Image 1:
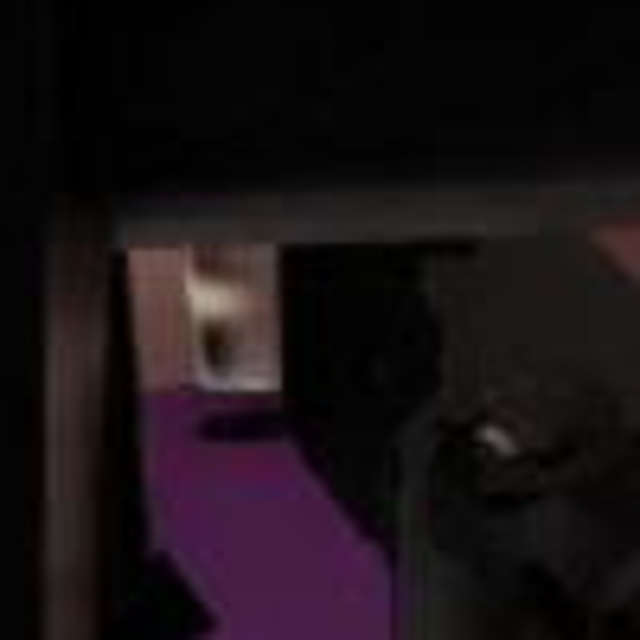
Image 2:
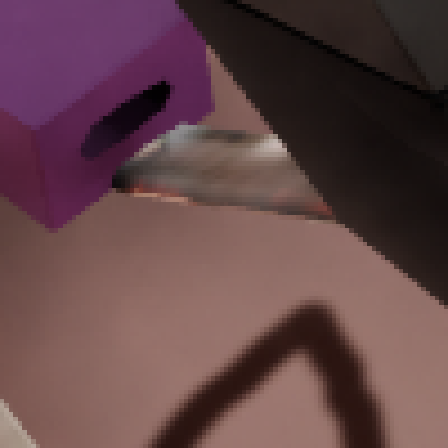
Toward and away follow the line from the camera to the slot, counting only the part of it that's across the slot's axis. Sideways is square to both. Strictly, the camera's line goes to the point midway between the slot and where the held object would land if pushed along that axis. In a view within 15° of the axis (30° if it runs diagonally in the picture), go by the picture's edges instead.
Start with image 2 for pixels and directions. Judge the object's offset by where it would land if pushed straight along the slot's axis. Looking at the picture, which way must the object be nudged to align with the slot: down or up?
Up

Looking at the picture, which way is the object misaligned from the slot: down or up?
Down

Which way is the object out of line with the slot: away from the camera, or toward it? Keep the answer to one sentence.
It is out of line away from the camera.

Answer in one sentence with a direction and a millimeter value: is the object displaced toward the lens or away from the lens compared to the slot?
It is displaced 2 mm away from the lens.

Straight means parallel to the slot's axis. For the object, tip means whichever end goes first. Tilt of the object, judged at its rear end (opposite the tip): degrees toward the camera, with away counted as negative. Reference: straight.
18.6°

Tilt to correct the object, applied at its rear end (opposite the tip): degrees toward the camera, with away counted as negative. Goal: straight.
-18.6°

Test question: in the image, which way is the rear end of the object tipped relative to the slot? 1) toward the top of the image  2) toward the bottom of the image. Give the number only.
1

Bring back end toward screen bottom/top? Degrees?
Toward screen bottom, 14.4°
